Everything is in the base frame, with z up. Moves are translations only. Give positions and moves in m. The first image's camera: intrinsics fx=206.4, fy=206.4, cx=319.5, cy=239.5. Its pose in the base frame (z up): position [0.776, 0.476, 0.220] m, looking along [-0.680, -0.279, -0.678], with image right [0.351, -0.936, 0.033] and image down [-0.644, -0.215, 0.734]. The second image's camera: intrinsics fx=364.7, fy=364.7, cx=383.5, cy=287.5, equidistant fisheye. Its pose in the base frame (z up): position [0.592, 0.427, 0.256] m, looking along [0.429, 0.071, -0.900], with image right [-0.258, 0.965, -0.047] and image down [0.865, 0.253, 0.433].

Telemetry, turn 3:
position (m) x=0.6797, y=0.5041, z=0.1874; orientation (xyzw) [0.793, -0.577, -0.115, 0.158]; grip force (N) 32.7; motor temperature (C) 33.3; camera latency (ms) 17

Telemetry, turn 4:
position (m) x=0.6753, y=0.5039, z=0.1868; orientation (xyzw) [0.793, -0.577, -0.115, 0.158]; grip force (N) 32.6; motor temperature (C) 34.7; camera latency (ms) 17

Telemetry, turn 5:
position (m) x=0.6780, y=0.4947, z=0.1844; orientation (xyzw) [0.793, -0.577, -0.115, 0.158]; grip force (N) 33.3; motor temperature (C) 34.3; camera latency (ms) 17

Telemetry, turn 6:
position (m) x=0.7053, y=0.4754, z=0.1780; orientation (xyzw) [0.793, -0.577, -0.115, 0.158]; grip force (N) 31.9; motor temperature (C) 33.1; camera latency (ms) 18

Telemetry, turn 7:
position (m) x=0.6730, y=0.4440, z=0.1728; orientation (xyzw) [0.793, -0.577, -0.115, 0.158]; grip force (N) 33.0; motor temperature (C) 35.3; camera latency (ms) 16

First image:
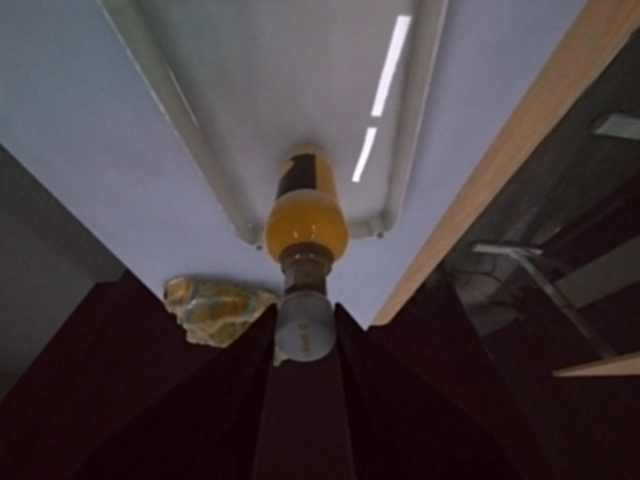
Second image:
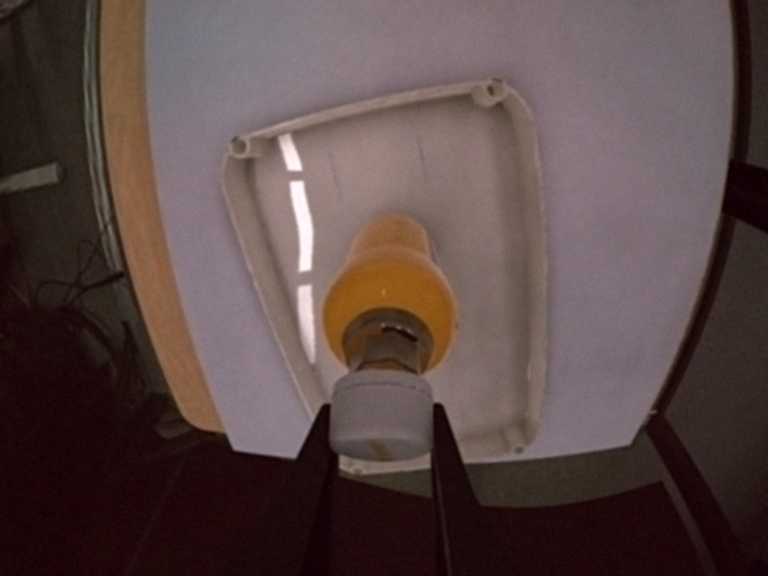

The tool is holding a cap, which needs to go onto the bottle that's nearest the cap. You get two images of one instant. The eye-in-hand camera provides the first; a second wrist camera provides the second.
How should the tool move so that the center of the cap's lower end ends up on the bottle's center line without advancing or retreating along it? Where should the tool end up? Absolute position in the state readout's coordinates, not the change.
x=0.6784, y=0.4457, z=0.1728

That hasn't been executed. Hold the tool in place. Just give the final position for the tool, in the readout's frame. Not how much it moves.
x=0.6730, y=0.4440, z=0.1728
